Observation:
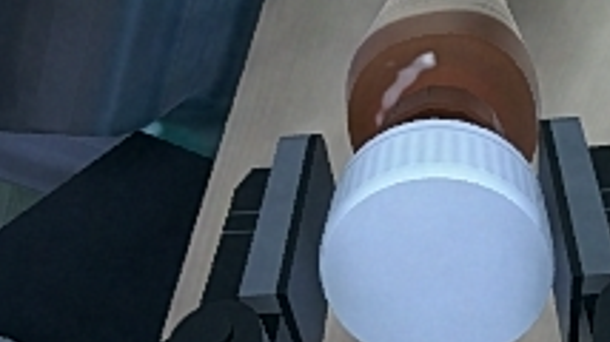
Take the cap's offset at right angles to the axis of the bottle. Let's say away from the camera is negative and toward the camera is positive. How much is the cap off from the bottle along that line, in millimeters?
+6 mm

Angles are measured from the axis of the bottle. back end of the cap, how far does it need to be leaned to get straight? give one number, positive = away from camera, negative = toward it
-7.4°
